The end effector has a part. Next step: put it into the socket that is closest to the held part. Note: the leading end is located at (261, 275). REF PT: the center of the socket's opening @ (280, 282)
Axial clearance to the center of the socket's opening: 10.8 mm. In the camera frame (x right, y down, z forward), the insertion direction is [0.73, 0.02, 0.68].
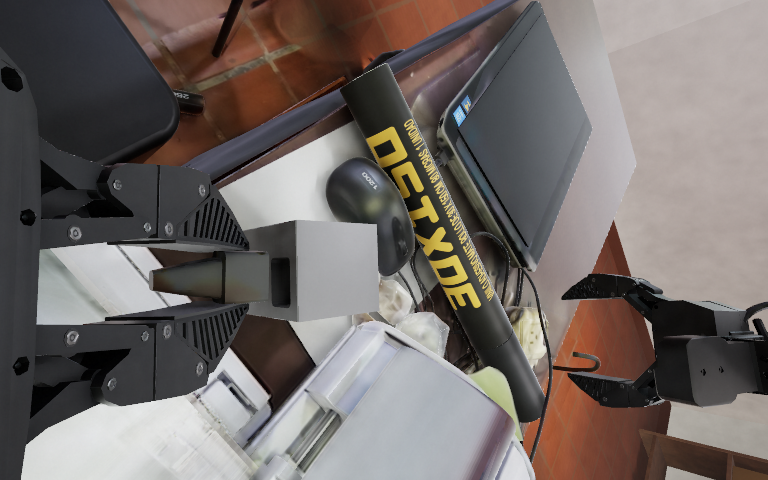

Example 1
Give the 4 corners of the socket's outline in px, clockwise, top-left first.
(270, 258), (289, 256), (290, 308), (271, 306)
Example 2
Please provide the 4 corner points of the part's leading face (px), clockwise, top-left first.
(254, 250), (269, 252), (268, 302), (253, 297)
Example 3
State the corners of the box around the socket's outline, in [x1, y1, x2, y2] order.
[270, 256, 290, 308]
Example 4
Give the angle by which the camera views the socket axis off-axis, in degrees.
62
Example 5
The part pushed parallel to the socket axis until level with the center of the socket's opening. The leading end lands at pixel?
(280, 274)
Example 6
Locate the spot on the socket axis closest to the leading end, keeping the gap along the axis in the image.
(261, 283)
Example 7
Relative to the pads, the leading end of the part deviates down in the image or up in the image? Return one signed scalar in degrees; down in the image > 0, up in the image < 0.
-1
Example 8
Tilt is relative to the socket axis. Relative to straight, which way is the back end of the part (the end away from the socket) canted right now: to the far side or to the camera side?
Far side
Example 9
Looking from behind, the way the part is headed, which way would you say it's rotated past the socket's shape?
Clockwise.
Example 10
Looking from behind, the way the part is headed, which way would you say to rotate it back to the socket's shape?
Counterclockwise.
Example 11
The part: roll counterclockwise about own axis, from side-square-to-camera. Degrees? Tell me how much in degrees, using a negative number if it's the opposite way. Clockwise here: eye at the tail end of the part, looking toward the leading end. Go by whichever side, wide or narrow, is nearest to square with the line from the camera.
-6
